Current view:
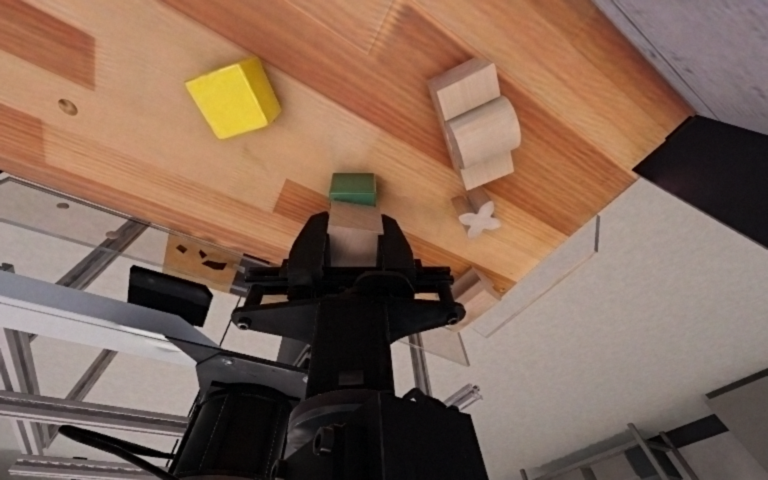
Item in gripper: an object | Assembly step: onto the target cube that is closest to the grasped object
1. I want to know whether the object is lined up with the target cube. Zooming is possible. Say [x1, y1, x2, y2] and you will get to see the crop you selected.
[290, 140, 400, 250]
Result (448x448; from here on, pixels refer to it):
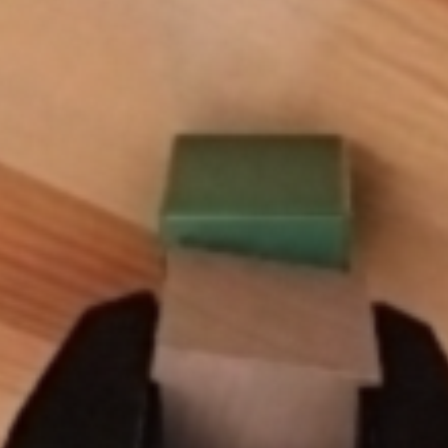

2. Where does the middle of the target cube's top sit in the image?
[257, 295]

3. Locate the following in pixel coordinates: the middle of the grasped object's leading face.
[256, 339]

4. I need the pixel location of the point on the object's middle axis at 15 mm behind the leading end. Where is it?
[255, 393]

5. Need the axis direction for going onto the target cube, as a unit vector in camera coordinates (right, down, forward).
[-0.06, -0.61, 0.79]

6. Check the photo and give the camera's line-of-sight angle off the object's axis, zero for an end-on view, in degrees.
31.6

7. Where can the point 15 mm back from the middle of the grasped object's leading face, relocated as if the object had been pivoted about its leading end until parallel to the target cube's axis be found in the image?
[253, 396]

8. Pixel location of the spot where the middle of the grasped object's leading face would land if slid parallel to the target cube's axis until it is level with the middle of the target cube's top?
[256, 329]

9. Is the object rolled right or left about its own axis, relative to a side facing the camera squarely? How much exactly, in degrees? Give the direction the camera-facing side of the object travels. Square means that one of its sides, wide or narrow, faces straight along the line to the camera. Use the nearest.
7.5° right

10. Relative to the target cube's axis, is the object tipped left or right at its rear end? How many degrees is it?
0.8° right

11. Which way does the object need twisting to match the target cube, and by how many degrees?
Counterclockwise, 10.1°

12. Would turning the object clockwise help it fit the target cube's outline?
No.

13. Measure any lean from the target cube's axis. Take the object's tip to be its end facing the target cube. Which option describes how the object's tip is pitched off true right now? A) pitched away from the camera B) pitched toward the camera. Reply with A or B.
A

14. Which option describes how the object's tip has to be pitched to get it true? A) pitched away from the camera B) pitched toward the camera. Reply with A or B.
B

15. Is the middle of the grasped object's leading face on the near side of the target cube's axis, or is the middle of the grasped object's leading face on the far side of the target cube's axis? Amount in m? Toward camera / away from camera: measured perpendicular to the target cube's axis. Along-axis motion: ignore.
0.006 m to the far side

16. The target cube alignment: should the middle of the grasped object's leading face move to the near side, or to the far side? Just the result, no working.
Near side

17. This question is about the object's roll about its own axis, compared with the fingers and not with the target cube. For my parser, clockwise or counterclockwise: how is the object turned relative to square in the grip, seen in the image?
clockwise

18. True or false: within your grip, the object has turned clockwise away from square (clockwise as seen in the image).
True
